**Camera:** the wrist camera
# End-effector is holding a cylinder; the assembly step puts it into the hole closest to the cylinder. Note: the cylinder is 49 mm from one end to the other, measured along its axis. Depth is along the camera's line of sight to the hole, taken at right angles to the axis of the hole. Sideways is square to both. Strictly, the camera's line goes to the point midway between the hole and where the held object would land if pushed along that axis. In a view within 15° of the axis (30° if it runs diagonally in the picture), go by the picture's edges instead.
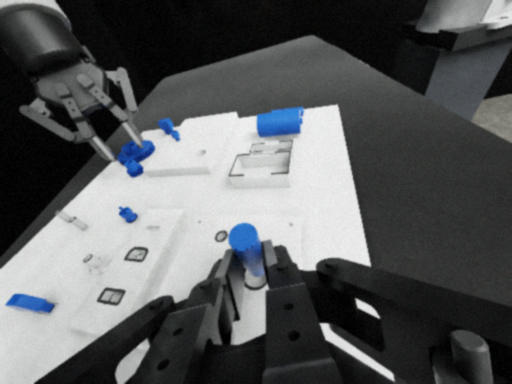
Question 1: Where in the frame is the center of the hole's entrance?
[255, 275]
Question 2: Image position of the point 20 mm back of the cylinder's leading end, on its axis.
[252, 255]
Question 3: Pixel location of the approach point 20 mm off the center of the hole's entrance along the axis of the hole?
[249, 263]
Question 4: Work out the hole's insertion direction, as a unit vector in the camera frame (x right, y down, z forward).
[0.22, 0.68, 0.69]
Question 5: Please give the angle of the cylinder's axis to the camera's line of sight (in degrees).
20
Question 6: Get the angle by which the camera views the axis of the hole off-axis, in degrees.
25
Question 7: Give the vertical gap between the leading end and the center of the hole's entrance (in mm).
9
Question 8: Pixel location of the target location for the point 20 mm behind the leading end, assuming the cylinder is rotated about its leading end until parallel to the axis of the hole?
[250, 252]
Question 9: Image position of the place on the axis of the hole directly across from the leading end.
[252, 270]
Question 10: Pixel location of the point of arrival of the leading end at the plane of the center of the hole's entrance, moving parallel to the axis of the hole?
[260, 270]
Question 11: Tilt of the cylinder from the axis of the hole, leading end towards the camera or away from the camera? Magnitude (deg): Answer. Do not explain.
8° away
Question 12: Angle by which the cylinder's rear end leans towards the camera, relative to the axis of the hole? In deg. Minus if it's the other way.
+8
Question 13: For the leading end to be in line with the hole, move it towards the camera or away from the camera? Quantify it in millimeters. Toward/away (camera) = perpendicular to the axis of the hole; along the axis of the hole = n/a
1 mm towards
